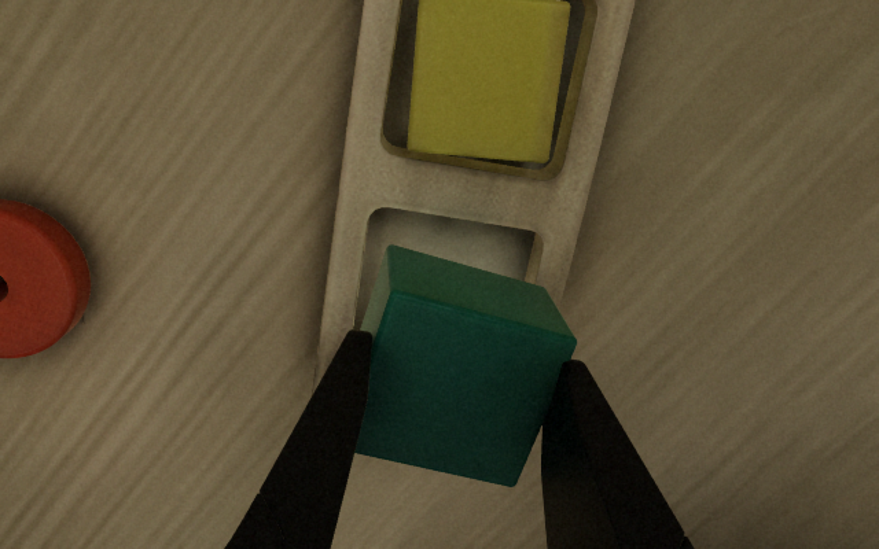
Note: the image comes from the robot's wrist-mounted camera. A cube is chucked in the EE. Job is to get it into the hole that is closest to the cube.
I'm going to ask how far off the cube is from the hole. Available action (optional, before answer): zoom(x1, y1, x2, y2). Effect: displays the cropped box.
zoom(250, 140, 650, 540)
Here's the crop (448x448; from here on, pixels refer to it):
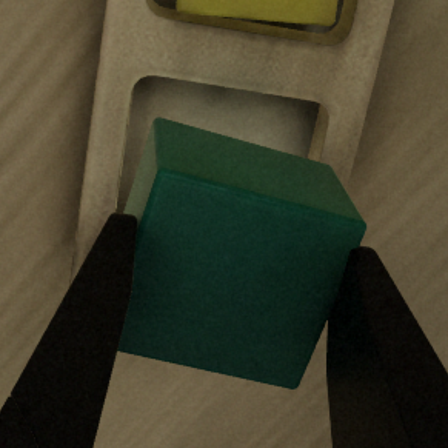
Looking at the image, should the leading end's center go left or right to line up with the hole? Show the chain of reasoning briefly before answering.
Leading end at (217, 218), hole at (217, 180)
Gap along the axis ≈ 19.3 mm
Pushed straight in, it lands at (214, 180)
Its miss has a component of 3.1 px left
Scale that way ≈ 4.88 px/mm
Offset = 3.1 / 4.88 = 0.6 mm
Final answer: Right
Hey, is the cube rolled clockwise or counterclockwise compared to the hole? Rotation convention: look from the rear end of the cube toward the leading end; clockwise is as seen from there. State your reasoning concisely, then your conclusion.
Across its leading end, its midline runs from (128, 195) to (302, 240)
Matched to the hole, that would run from (125, 207) to (306, 229)
So it's rolled about 8° clockwise
Final answer: Clockwise
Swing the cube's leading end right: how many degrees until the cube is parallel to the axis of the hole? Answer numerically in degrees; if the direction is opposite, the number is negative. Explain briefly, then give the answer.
Leading end at (217, 218)
20 mm back along its center line: (229, 273)
If it were straight, that would be at (221, 269)
The difference has a component of 7.9 px right
At about 6.29 px/mm, that's 7.9 / 6.29 = 1.3 mm
Its rear end leans asin(1.3 / 20) = 4° that way, so its leading end points left
Final answer: 4
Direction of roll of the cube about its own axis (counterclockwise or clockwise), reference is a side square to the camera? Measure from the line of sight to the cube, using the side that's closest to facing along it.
Clockwise
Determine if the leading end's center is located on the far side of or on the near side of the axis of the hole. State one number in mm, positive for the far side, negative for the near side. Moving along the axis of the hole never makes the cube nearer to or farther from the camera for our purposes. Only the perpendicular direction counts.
-0.1
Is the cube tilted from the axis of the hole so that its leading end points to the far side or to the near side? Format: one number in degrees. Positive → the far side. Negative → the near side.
-2
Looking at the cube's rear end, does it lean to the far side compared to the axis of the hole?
Yes
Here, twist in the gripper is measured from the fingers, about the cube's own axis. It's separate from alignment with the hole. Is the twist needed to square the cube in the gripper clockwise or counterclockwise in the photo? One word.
counterclockwise
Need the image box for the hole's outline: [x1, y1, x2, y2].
[107, 71, 333, 278]
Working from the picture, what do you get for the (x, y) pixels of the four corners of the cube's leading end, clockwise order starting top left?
(154, 113), (333, 164), (273, 311), (103, 271)
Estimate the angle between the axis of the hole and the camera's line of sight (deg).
21°
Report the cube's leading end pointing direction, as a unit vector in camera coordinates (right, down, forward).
[-0.09, -0.36, 0.93]
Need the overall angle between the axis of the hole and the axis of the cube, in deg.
4°
